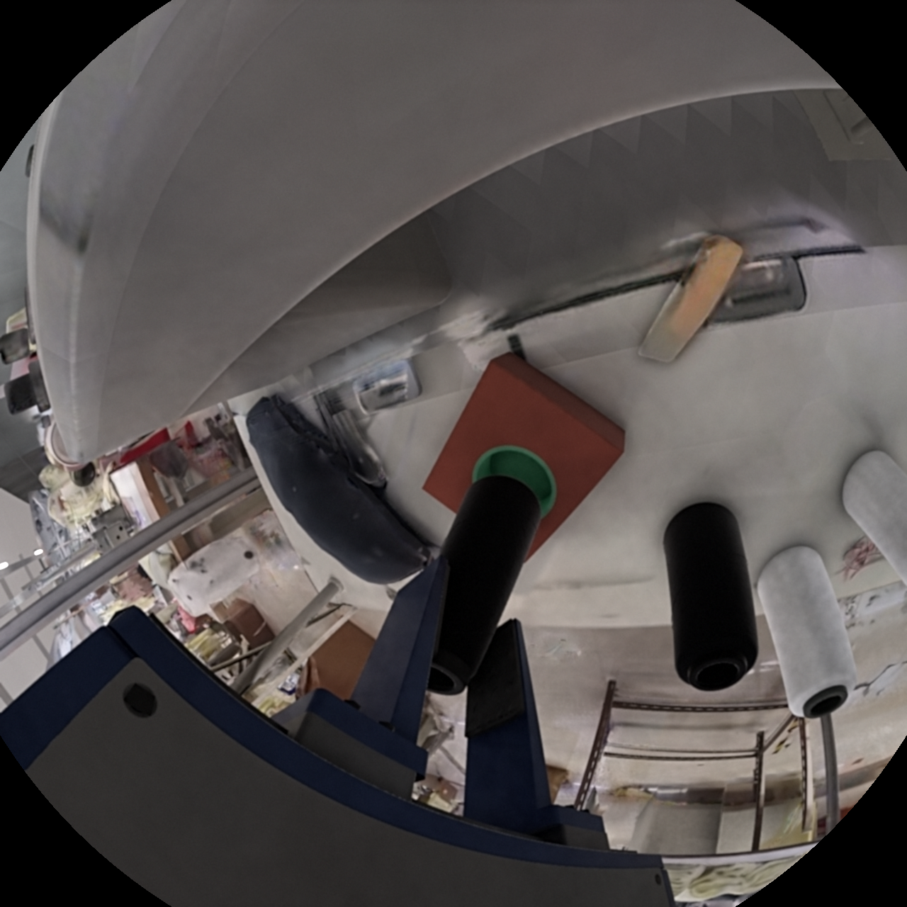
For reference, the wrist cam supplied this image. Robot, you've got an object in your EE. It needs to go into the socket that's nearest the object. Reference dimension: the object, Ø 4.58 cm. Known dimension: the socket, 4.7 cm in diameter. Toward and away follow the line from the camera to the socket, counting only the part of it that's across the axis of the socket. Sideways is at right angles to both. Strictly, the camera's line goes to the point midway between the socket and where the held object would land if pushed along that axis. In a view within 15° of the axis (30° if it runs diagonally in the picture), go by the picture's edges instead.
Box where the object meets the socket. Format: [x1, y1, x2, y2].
[270, 350, 610, 690]
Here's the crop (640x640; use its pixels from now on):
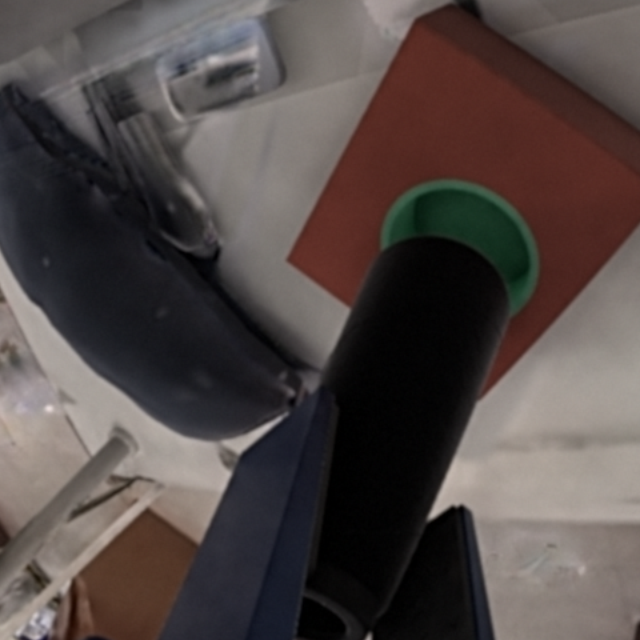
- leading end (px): (439,293)
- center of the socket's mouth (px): (457,258)
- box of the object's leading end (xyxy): [372, 232, 508, 348]
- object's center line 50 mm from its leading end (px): (393,402)
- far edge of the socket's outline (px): (424,308)
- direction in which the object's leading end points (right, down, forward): [0.34, -0.44, 0.83]
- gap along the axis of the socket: 10.1 mm
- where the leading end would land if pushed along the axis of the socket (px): (449,277)
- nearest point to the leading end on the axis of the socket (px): (447,273)
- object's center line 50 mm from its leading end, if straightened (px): (373,390)
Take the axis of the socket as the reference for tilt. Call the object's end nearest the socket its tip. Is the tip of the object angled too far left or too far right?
Too far left
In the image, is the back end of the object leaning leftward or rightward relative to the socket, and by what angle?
Rightward, 7°
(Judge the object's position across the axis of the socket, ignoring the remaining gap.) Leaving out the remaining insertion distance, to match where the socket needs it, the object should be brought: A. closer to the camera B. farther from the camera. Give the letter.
A
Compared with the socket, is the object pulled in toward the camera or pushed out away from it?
Pushed out
